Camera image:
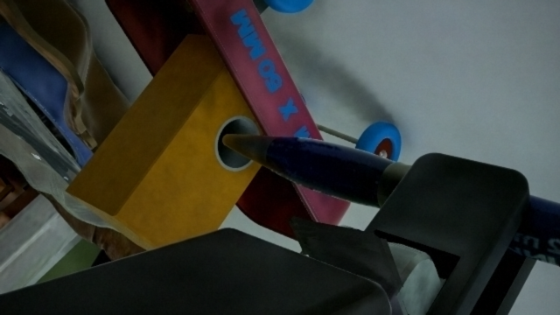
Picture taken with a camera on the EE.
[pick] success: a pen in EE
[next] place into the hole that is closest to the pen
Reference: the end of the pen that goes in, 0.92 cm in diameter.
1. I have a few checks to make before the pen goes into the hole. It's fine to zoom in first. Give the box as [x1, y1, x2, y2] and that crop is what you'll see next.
[150, 70, 340, 260]
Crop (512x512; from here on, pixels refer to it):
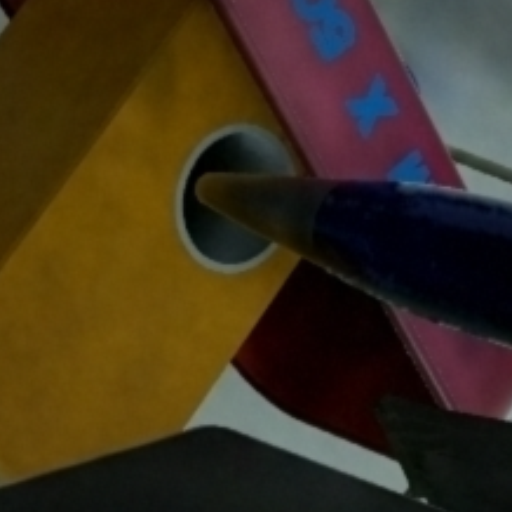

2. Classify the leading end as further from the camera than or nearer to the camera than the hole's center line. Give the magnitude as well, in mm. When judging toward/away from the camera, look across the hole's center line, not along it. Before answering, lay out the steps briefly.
Leading end at [203, 186], hole at [237, 198]
Gap along the axis ≈ 5.9 mm
Pushed straight in, it lands at [168, 177]
Its miss has a component of 72.2 px nearer to the camera
Scale that way ≈ 8.01 px/mm
Offset = 72.2 / 8.01 = 9.0 mm
Answer: 9.0 mm nearer

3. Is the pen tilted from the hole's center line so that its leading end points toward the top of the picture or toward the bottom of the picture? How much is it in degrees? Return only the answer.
0°

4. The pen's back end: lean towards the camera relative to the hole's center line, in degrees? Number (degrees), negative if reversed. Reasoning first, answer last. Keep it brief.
If it were straight, the pen would be seen about 37° from end-on
It's seen about 45° from end-on
Its back end leans 45 - 37 = 8° further from the camera, so its leading end points nearer to the camera
Answer: -8

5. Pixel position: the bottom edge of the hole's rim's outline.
[220, 263]

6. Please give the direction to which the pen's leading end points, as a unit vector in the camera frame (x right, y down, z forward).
[-0.73, -0.21, 0.65]

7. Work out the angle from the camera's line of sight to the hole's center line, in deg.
38

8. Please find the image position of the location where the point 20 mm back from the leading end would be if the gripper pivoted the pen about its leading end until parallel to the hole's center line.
[335, 222]
